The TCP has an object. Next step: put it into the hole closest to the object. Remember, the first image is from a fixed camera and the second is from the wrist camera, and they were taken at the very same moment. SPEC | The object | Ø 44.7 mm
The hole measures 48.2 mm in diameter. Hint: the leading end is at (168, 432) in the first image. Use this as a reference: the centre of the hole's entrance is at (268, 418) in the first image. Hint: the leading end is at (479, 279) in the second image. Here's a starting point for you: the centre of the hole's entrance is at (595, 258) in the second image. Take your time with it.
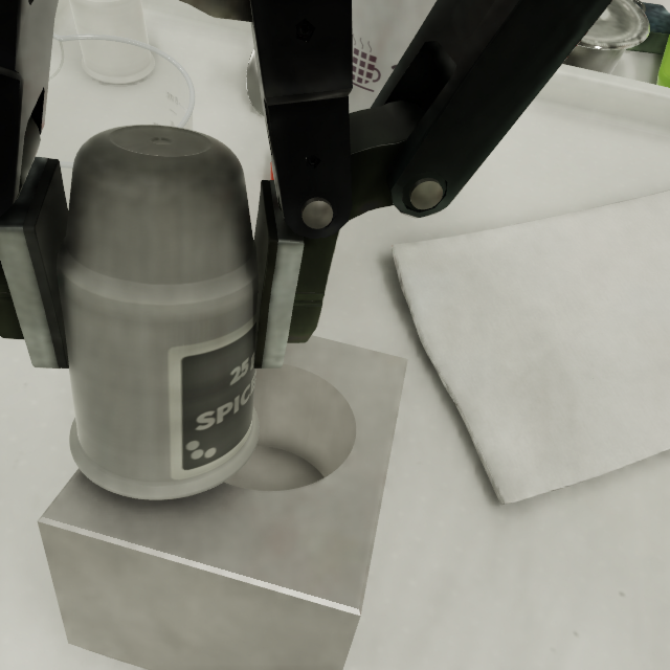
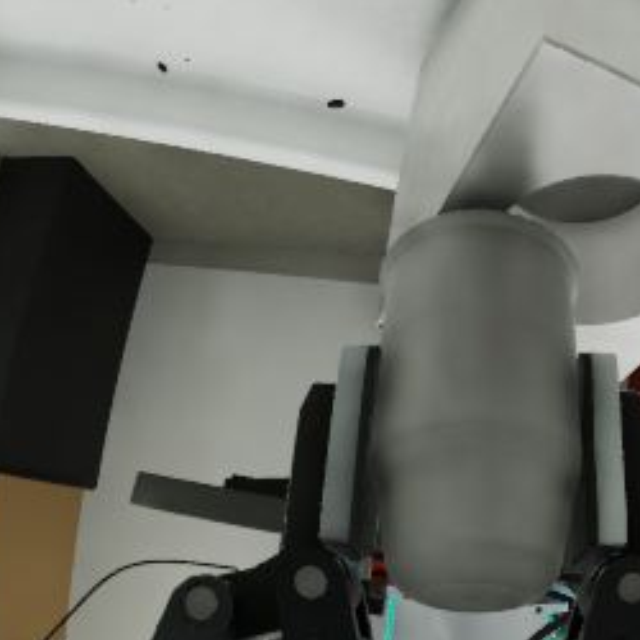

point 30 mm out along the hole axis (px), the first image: (278, 328)
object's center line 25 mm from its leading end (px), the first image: (166, 352)
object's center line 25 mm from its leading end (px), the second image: (477, 369)
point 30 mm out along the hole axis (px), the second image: (608, 370)
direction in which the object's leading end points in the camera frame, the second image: [0.03, -0.80, 0.60]
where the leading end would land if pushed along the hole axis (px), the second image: (480, 272)
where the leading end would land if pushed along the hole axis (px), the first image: (168, 438)
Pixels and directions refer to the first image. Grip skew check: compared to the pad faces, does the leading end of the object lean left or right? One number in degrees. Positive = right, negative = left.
0
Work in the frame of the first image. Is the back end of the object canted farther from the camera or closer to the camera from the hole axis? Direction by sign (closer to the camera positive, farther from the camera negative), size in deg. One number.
-2
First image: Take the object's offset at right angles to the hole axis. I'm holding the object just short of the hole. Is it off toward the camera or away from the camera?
It's off toward the camera.
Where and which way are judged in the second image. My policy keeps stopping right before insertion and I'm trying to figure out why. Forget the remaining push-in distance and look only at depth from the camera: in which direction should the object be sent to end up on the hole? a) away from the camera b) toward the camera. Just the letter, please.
b
